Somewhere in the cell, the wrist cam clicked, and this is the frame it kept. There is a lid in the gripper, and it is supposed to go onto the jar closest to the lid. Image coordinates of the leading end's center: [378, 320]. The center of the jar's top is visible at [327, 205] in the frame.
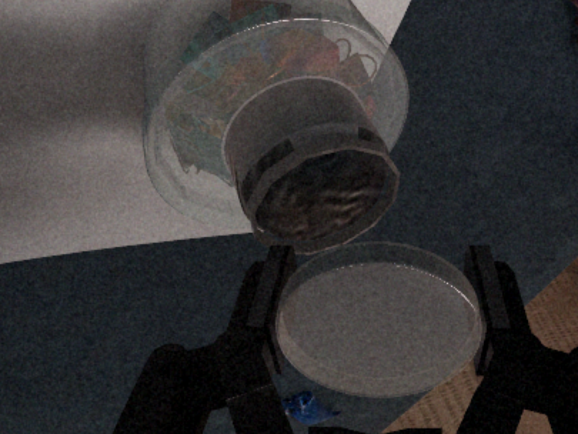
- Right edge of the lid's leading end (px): [477, 300]
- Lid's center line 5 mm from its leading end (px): [378, 332]
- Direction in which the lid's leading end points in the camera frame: [0.05, -0.75, 0.66]

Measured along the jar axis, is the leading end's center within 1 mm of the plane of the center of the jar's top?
No
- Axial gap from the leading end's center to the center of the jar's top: 44 mm
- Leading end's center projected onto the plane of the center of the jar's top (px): [328, 209]
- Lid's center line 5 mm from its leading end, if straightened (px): [385, 334]

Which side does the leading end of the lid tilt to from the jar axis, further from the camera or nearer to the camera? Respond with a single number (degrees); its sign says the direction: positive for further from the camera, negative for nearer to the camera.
22

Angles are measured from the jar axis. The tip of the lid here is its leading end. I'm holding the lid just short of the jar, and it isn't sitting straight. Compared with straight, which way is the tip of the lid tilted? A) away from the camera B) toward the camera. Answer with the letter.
A

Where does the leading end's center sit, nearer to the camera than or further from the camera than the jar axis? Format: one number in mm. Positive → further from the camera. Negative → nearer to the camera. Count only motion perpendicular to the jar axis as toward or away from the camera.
2

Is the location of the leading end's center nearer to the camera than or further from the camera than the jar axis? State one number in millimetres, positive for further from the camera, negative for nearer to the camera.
2

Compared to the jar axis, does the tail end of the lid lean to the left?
Yes

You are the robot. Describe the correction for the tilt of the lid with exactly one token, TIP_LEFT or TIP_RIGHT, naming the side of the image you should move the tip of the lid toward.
TIP_LEFT
